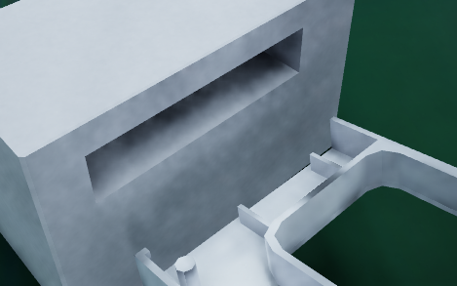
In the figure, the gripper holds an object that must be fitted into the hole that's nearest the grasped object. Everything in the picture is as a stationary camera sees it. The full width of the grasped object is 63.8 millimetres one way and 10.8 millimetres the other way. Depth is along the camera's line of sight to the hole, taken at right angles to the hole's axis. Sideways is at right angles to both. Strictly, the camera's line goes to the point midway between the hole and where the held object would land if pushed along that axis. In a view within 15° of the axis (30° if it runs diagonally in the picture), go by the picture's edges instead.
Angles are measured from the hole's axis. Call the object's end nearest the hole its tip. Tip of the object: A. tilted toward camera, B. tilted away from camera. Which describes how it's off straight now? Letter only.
B
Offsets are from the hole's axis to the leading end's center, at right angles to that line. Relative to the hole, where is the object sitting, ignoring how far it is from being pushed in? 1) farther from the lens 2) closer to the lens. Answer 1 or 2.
1
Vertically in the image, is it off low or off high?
Low
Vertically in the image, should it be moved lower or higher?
Higher
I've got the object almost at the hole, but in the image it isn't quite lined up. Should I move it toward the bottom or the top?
top
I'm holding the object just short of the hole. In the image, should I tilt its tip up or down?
Up
